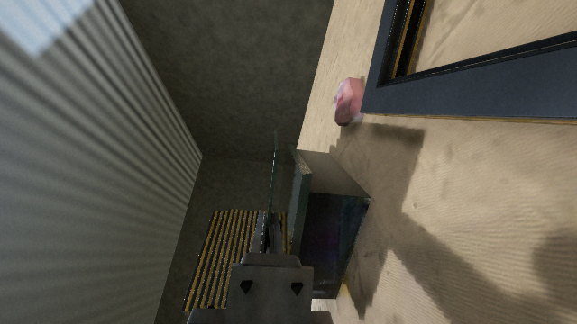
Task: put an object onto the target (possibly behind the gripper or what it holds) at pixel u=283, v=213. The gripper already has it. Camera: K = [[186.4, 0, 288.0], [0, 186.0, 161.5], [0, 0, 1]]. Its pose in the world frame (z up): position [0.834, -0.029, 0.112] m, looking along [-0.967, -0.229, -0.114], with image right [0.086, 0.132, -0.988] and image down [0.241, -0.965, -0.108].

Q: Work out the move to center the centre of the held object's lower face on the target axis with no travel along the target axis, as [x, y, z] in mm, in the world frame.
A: [-4.1, -20.3, 0.0]
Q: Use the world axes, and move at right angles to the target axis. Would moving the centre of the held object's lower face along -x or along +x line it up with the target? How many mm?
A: Can't tell exactly from this view: somewhere between 6.0 mm -x and 5.0 mm +x. I'd look again from closer, or from another side.
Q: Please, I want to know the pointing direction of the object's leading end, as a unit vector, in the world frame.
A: [0.01, 0.00, -1.00]
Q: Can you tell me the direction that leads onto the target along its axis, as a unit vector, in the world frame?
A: [0.00, 0.00, -1.00]
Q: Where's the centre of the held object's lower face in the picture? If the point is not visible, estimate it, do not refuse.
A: (269, 199)
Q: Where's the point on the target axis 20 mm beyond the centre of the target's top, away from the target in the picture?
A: (268, 212)
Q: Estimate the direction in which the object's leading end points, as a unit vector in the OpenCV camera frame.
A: [0.99, 0.11, 0.11]
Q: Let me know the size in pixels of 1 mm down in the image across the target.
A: 0.8
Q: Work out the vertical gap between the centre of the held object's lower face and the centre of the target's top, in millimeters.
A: 20.5 mm
